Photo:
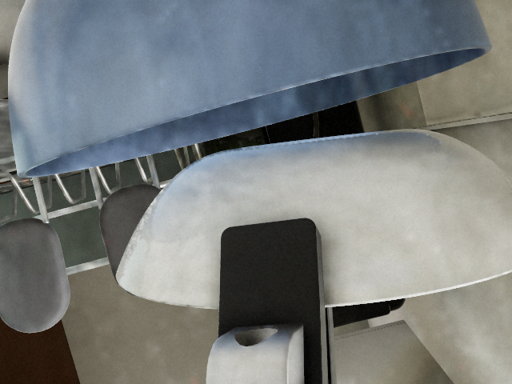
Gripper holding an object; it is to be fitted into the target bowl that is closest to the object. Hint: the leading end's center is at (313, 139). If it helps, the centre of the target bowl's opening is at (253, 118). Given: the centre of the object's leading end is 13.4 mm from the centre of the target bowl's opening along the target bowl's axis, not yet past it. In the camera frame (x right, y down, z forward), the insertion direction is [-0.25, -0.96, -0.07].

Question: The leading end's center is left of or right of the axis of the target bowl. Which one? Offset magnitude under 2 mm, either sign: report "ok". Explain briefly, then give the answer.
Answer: Leading end at (313, 139), target bowl at (253, 118)
Gap along the axis ≈ 13.4 mm
Pushed straight in, it lands at (303, 99)
Its miss has a component of 52.8 px right
Scale that way ≈ 2.84 px/mm
Offset = 52.8 / 2.84 = 18.6 mm
=> Right
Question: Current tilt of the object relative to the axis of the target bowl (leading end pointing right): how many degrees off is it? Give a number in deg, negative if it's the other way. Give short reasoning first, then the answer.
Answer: Leading end at (313, 139)
30 mm back along its center line: (323, 229)
If it were straight, that would be at (335, 227)
The difference has a component of 12.5 px left
At about 3.02 px/mm, that's 12.5 / 3.02 = 4.1 mm
Its back end leans asin(4.1 / 30) = 8° that way, so its leading end points right
=> 8
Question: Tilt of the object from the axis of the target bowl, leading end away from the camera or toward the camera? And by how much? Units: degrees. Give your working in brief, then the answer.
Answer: Leading end at (313, 139)
30 mm back along its center line: (323, 229)
If it were straight, that would be at (335, 227)
The difference has a component of 0.3 px away from the camera
At about 0.53 px/mm, that's 0.3 / 0.53 = 0.6 mm
Its back end leans asin(0.6 / 30) = 1° that way, so its leading end points toward the camera
=> 1° toward
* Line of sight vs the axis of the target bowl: 87°
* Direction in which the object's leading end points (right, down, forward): [-0.12, -0.99, -0.10]
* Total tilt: 8°
